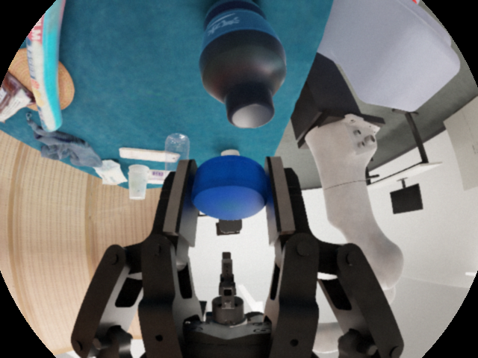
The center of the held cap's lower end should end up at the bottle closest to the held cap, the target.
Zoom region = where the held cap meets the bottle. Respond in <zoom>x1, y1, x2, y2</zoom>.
<zoom>160, 70, 320, 230</zoom>
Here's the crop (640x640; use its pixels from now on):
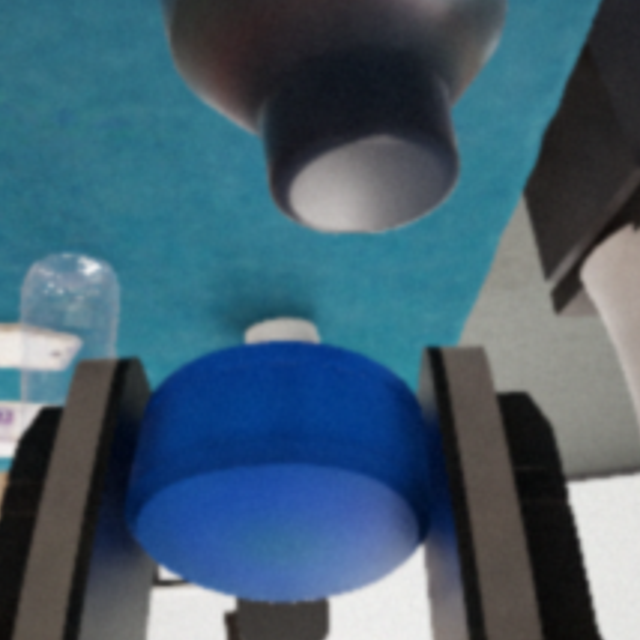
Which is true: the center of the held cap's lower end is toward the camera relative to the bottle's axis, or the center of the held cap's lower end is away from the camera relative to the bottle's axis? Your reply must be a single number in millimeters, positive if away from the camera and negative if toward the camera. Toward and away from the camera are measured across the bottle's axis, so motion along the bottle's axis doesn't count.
-2.3
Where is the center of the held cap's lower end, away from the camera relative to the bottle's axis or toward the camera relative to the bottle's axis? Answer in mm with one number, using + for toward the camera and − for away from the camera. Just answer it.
2.3
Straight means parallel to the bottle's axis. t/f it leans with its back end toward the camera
true
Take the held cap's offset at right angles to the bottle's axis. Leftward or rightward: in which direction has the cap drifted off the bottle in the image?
Leftward
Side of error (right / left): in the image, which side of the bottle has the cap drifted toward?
Left
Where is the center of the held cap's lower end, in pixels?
(282, 437)
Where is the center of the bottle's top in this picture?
(366, 190)
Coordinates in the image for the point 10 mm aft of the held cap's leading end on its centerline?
(281, 505)
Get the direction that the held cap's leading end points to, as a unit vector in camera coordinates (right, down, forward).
[-0.02, -0.77, 0.64]
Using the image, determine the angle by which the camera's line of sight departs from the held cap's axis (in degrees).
51 deg
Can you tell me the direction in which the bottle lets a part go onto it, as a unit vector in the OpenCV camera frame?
[-0.10, -0.96, 0.25]
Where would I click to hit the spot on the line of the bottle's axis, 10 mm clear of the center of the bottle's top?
(375, 250)
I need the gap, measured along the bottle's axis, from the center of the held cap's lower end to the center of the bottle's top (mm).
35.5 mm
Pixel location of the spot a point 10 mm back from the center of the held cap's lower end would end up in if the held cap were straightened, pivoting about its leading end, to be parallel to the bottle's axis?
(289, 518)
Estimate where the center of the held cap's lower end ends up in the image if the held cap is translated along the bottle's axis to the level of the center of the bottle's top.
(263, 193)
